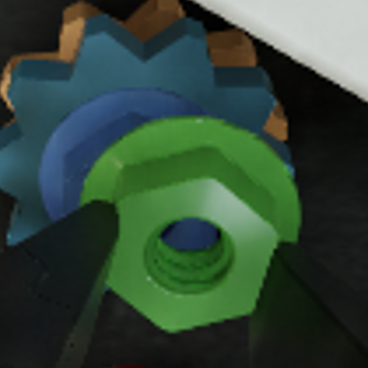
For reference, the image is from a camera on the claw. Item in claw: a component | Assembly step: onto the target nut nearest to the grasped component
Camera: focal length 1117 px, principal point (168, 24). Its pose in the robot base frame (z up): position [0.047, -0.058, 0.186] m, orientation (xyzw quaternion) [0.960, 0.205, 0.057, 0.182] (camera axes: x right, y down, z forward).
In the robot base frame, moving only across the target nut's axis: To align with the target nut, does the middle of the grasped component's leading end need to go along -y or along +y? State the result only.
-y
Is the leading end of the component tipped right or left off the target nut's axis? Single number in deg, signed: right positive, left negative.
3.2
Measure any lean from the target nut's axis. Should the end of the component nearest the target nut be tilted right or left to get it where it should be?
left
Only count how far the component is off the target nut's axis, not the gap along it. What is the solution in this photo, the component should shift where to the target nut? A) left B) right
A
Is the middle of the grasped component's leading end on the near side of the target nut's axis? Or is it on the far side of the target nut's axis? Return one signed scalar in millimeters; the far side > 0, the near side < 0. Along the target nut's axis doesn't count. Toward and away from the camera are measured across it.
-3.7
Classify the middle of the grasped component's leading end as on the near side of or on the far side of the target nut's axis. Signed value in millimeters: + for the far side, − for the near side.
-3.7
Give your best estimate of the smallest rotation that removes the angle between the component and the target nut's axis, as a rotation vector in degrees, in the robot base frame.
[-1, 3, 0]
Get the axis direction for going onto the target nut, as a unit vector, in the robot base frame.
[0.00, 0.00, -1.00]
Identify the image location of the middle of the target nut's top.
(139, 215)
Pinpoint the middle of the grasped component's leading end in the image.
(189, 212)
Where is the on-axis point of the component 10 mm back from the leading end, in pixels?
(189, 248)
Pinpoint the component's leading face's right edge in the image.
(299, 209)
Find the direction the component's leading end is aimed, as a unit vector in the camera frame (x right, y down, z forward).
[0.02, -0.37, 0.93]
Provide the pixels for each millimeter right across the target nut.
6.2
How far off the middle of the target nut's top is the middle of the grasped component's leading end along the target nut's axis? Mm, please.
6.3 mm
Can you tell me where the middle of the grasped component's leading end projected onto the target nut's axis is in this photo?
(140, 236)
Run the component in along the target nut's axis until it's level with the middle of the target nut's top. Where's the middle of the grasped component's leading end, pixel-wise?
(187, 191)
